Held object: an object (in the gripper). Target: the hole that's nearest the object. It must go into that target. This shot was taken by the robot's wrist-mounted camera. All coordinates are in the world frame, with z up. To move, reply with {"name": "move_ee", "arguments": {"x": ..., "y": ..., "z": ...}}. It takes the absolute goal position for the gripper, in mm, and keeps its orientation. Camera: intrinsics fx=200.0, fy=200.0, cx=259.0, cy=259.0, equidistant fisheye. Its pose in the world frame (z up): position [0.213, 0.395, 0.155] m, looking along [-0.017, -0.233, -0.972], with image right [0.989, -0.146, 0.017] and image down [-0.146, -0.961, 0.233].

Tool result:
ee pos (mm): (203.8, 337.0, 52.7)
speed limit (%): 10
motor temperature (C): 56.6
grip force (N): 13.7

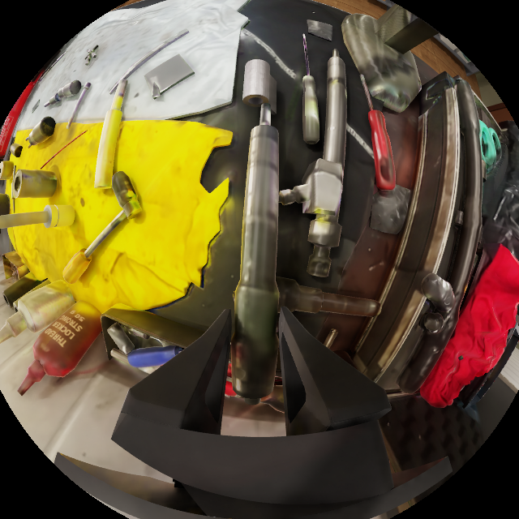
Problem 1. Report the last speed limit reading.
10%
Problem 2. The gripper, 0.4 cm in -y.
{"name": "move_ee", "arguments": {"x": 203.8, "y": 333.0, "z": 52.7}}
